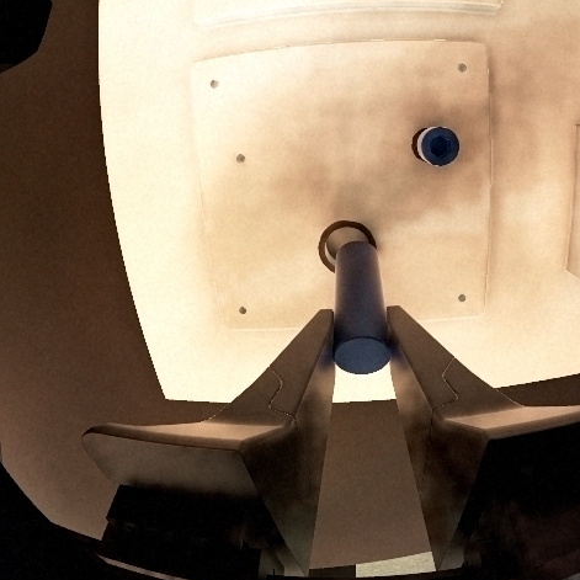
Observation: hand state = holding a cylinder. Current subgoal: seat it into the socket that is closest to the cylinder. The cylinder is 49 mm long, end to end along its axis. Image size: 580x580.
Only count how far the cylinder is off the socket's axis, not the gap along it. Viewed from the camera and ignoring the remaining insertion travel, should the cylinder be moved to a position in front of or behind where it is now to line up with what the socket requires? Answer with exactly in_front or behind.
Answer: in_front

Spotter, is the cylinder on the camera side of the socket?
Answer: No

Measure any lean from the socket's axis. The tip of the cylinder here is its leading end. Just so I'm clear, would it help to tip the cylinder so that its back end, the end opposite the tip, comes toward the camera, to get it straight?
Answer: Yes

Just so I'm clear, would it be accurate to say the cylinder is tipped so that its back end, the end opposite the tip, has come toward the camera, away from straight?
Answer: No

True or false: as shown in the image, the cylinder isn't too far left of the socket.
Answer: True

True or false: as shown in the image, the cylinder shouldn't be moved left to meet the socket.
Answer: False
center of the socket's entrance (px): (347, 249)
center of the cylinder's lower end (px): (357, 258)
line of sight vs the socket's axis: 17 degrees
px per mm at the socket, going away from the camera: 2.5
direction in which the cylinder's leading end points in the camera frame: [-0.02, -0.54, 0.84]
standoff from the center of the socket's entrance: 2 mm
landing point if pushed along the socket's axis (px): (357, 256)
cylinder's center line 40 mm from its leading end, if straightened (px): (360, 305)
